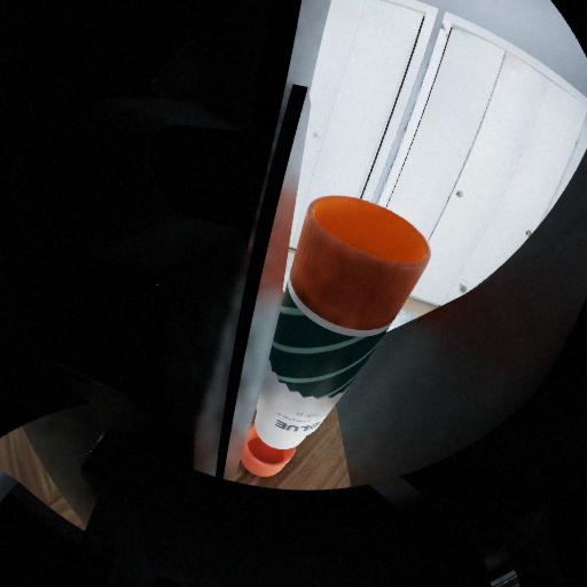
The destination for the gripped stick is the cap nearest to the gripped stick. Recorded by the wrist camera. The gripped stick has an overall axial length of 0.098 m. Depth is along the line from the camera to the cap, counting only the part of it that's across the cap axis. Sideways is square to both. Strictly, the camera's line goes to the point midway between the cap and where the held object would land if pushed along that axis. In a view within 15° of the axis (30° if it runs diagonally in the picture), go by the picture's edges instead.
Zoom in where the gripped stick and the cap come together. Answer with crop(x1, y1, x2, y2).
crop(140, 220, 420, 500)
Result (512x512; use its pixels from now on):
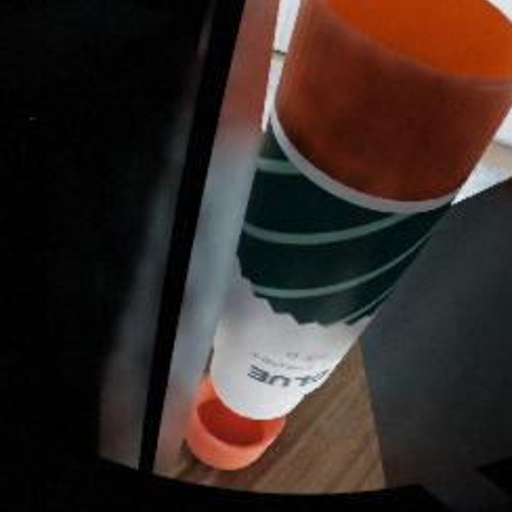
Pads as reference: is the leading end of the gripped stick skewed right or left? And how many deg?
0°
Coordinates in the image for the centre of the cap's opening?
[239, 406]
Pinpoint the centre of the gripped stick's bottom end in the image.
[259, 373]
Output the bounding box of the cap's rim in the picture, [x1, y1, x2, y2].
[196, 367, 282, 446]
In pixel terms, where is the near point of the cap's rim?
[220, 441]
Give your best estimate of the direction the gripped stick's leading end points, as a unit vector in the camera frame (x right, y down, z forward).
[-0.21, 0.73, 0.65]
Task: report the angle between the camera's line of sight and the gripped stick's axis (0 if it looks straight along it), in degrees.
24
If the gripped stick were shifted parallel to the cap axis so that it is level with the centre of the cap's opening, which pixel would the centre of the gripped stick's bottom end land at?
[241, 406]
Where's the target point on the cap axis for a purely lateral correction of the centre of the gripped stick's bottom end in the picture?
[257, 373]
